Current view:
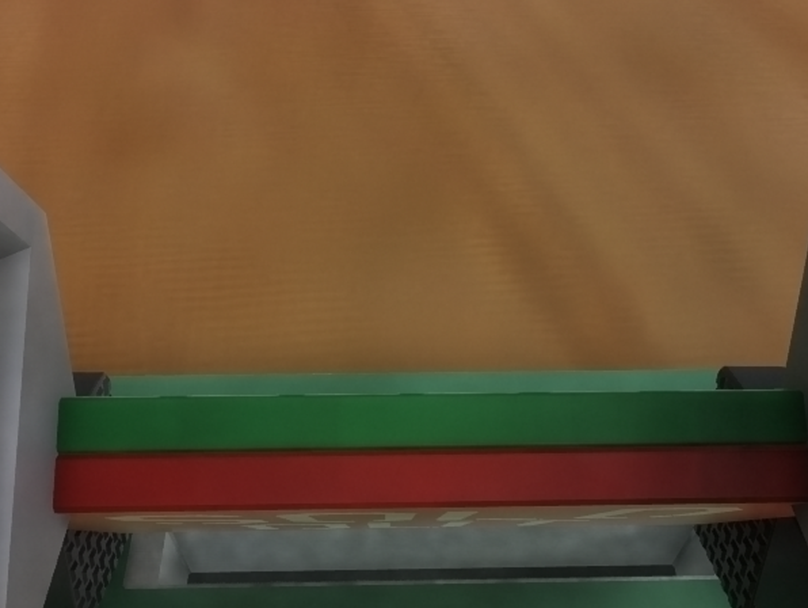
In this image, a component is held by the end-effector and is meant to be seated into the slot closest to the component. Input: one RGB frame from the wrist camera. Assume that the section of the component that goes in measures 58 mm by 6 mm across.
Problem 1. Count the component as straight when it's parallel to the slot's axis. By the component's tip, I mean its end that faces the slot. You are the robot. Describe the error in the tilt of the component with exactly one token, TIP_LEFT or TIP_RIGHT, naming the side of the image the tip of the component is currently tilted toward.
TIP_LEFT
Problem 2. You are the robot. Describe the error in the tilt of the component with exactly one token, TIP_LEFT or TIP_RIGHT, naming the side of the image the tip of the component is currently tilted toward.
TIP_LEFT
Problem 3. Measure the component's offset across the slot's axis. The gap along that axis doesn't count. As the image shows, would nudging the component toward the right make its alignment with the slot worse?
No
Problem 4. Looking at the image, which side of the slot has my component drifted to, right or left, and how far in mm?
Left, 3.0 mm
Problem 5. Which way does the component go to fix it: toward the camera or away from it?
Toward the camera, 1.5 mm.
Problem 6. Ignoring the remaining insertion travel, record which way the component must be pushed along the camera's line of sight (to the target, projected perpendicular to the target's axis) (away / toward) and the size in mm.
Toward, 1.5 mm
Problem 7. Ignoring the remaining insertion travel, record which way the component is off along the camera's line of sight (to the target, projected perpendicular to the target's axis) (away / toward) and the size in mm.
Away, 1.5 mm
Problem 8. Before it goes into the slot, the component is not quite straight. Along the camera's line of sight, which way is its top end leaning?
Toward the camera
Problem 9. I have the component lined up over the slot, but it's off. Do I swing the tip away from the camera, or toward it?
Toward the camera.
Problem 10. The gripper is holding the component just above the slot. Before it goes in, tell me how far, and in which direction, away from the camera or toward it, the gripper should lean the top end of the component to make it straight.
25 degrees, away from the camera
